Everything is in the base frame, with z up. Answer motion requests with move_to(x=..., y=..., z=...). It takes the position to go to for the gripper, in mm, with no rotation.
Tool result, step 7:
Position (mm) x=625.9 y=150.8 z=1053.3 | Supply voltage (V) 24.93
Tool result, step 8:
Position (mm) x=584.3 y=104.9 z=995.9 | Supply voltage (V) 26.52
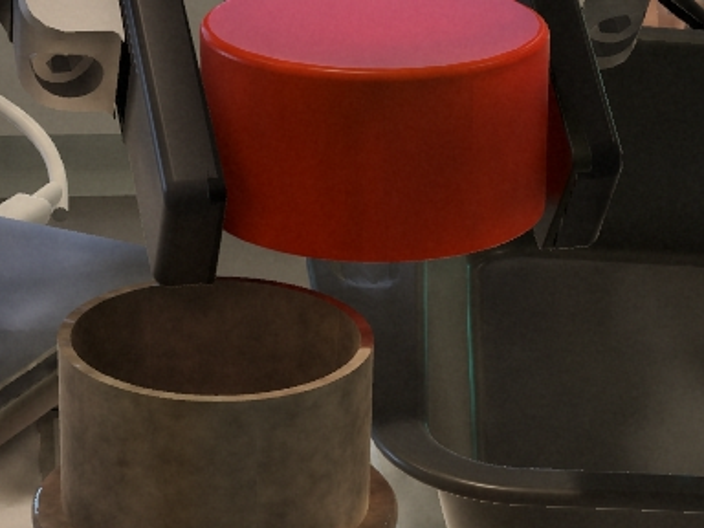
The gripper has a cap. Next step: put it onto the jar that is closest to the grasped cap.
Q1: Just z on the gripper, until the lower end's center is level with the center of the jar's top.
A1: move_to(x=584.3, y=104.9, z=985.8)
